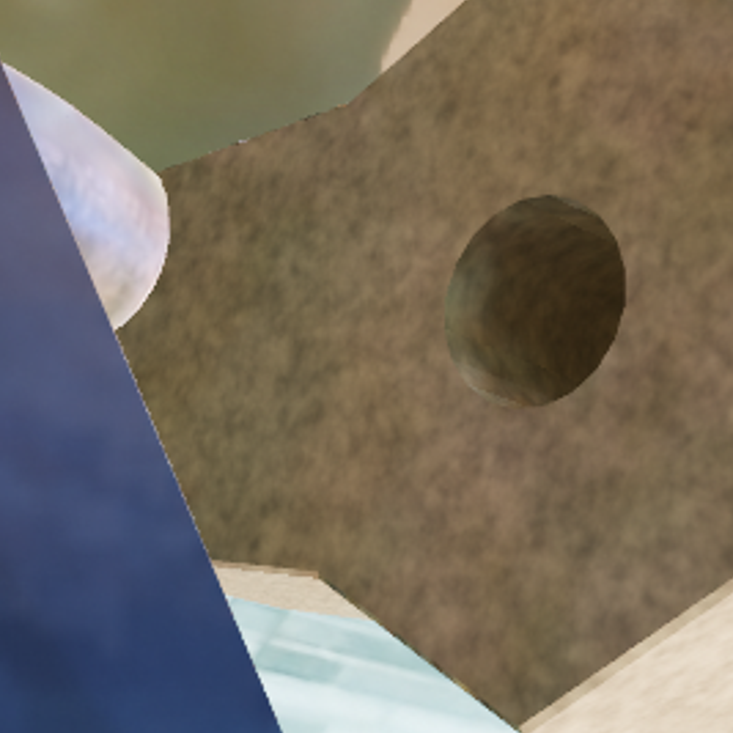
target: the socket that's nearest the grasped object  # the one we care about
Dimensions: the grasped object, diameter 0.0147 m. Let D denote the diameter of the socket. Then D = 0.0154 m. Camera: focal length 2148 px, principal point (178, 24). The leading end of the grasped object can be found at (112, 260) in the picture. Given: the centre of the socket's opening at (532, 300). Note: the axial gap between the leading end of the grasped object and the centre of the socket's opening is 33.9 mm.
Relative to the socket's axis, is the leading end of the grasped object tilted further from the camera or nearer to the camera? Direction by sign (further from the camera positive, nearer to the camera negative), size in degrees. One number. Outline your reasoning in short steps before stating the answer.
If it were straight, the grasped object would be seen about 49° from end-on
It's seen about 54° from end-on
Its back end leans 54 - 49 = 5° further from the camera, so its leading end points nearer to the camera
=> -5
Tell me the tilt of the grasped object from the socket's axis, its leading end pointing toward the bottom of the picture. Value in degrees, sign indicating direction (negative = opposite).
5
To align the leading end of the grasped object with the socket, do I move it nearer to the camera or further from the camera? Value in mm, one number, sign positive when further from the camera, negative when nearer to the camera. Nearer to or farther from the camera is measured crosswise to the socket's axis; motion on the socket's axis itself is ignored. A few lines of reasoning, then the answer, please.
Leading end at (112, 260), socket at (532, 300)
Gap along the axis ≈ 33.9 mm
Pushed straight in, it lands at (444, 383)
Its miss has a component of 52.8 px further from the camera
Scale that way ≈ 11.05 px/mm
Offset = 52.8 / 11.05 = 4.8 mm
=> -4.8
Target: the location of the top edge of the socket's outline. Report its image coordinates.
(570, 198)
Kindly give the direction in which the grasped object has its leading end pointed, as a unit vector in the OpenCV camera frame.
[0.70, 0.43, 0.57]
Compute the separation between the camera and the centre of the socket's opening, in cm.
15.6 cm
